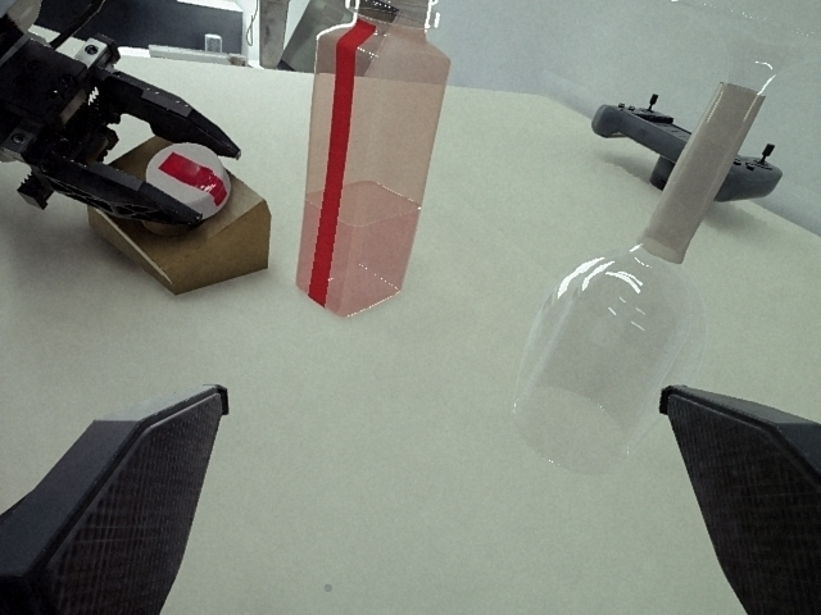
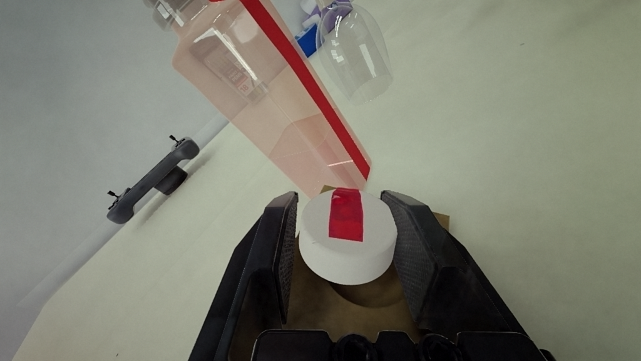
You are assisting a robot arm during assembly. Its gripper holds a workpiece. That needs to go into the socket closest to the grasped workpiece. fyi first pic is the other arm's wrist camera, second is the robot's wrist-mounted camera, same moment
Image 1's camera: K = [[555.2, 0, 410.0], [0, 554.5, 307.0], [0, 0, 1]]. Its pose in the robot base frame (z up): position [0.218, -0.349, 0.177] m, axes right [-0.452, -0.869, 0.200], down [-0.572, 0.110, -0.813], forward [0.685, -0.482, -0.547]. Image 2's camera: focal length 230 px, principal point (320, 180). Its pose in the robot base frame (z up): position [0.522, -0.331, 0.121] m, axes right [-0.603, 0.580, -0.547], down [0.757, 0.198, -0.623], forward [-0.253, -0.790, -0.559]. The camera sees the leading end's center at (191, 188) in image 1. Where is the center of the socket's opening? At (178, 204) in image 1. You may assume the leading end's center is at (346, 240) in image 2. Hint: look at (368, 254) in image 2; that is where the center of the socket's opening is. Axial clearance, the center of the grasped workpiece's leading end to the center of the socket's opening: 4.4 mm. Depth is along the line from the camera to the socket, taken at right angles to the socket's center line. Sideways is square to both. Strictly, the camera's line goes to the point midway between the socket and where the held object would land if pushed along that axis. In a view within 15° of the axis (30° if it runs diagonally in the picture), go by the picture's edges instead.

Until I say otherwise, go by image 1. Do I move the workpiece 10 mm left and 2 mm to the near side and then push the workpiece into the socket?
Not yet. Swing the workpiece's rear end 12.3° to the far side, pivoting on its leading end. Then make that move, and guide it straight in.
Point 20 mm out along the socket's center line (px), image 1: (163, 177)
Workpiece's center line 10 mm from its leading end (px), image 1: (186, 177)
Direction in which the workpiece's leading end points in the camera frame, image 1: [-0.11, 0.36, 0.92]
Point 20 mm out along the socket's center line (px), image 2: (371, 229)
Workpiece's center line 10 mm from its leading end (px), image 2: (347, 224)
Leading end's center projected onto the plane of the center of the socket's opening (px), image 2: (346, 245)
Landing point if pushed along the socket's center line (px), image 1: (194, 194)
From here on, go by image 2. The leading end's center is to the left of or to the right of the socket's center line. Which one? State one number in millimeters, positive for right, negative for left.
-10
